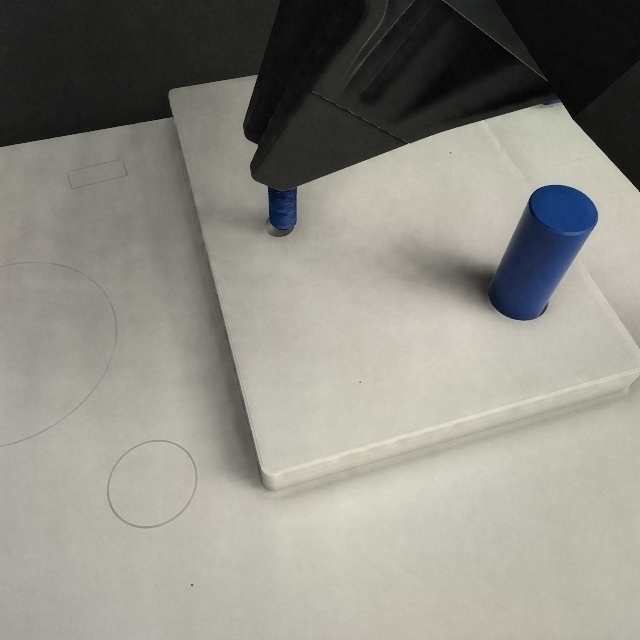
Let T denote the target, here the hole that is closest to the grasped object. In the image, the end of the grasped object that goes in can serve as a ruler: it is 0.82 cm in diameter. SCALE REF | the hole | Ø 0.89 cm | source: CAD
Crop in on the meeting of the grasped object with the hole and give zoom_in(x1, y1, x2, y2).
zoom_in(230, 160, 330, 260)
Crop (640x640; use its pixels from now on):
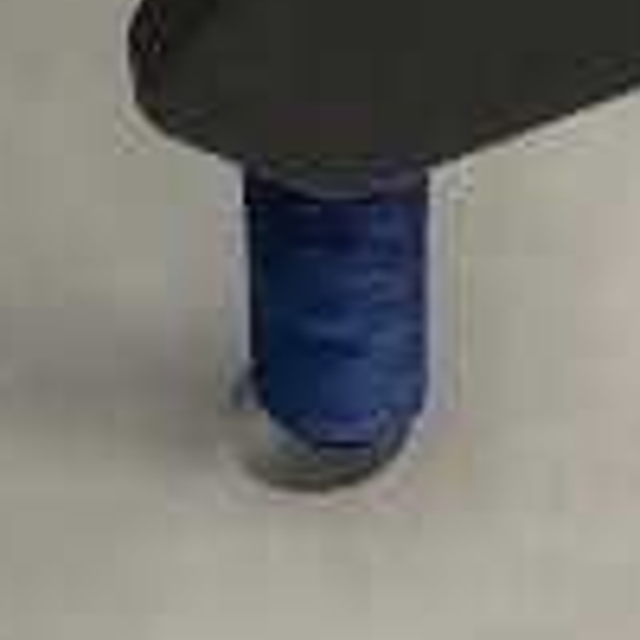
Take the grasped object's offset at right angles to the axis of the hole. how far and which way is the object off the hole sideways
1 mm right
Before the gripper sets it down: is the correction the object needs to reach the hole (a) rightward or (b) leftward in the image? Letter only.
b
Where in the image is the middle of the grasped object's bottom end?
(340, 389)
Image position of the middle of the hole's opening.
(313, 417)
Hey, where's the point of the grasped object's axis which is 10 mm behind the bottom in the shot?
(336, 232)
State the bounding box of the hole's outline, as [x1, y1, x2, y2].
[219, 347, 408, 489]
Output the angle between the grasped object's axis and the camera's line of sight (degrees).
43
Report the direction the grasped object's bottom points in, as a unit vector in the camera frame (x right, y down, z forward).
[-0.04, 0.56, 0.83]
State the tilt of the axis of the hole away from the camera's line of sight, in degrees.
42
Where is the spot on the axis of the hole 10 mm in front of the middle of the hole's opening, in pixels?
(304, 268)
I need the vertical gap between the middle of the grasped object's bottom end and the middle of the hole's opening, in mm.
3
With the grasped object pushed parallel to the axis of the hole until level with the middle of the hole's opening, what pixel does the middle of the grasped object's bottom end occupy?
(342, 434)
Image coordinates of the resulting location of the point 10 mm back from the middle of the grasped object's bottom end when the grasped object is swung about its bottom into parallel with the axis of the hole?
(331, 236)
